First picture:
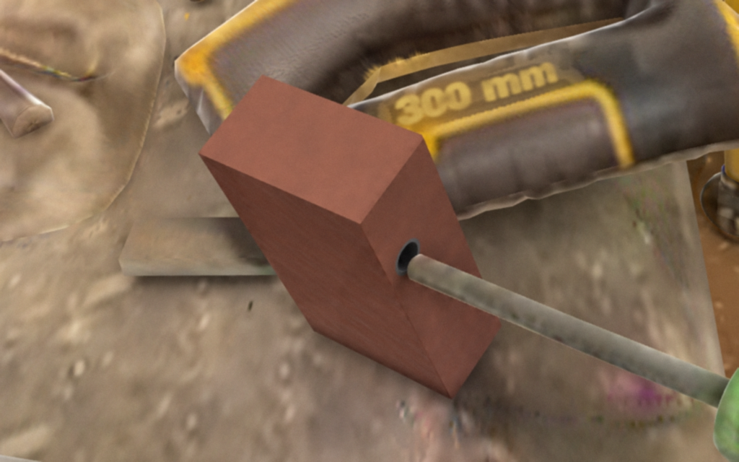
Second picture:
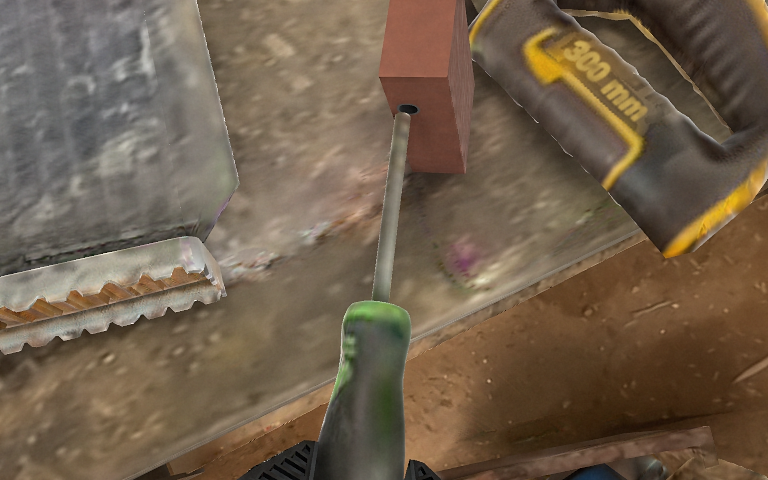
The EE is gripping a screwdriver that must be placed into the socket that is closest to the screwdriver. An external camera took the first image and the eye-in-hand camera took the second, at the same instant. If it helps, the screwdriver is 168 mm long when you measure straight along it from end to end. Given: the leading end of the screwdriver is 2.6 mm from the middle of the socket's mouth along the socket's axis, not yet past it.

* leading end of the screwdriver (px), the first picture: (413, 265)
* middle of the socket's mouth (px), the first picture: (407, 257)
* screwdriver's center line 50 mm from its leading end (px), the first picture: (629, 362)
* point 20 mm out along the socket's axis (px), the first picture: (488, 292)
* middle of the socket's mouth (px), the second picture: (408, 109)
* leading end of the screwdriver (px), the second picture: (403, 115)
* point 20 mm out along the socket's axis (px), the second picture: (401, 160)
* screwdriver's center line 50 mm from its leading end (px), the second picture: (382, 248)
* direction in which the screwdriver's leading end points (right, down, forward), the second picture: [0.14, -0.94, 0.32]
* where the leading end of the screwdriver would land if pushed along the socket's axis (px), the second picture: (404, 108)
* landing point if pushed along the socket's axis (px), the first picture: (403, 261)
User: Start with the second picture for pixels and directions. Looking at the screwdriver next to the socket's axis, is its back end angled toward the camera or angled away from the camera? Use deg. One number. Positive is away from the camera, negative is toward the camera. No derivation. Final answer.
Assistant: -1
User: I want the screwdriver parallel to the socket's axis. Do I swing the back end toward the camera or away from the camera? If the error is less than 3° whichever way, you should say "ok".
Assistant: ok
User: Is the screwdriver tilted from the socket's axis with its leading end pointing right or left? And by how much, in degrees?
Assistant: right, 1°
